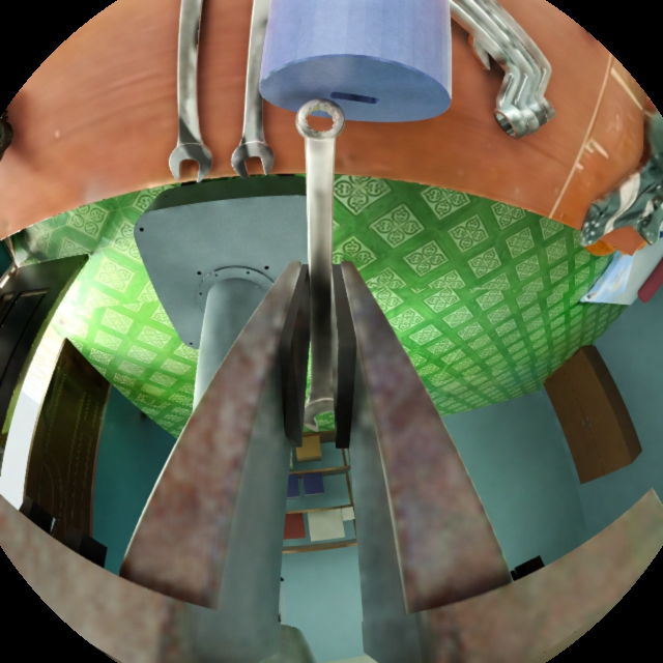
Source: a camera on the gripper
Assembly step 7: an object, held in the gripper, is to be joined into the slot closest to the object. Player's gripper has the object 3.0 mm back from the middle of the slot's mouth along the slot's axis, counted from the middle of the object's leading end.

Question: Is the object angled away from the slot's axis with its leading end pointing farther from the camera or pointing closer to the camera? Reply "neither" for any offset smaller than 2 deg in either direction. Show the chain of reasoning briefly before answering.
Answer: Leading end at (320, 99)
50 mm back along its center line: (321, 248)
If it were straight, that would be at (311, 248)
The difference has a component of 0.4 px closer to the camera
At about 0.6 px/mm, that's 0.4 / 0.6 = 0.7 mm
Its tail end leans asin(0.7 / 50) = 1° that way, so its leading end points farther from the camera
Final answer: neither
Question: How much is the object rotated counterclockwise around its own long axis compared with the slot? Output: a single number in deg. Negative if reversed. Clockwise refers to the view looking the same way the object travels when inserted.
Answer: 2
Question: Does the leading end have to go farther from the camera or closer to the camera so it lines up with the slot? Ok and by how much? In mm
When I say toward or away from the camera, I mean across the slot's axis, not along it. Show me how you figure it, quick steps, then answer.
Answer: Leading end at (320, 99), slot at (354, 97)
Gap along the axis ≈ 3.0 mm
Pushed straight in, it lands at (320, 91)
Its miss has a component of 3.8 px closer to the camera
Scale that way ≈ 1.02 px/mm
Offset = 3.8 / 1.02 = 3.7 mm
Final answer: Farther, 3.7 mm
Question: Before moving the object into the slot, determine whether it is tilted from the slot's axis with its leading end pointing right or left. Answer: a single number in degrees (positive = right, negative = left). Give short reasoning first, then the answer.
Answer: Leading end at (320, 99)
50 mm back along its center line: (321, 248)
If it were straight, that would be at (311, 248)
The difference has a component of 9.9 px right
At about 3.06 px/mm, that's 9.9 / 3.06 = 3.2 mm
Its tail end leans asin(3.2 / 50) = 4° that way, so its leading end points left
Final answer: -4
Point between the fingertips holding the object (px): (321, 302)
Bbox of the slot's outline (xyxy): [328, 91, 381, 104]
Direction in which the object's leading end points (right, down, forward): [0.00, -0.88, -0.47]
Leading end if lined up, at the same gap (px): (354, 105)
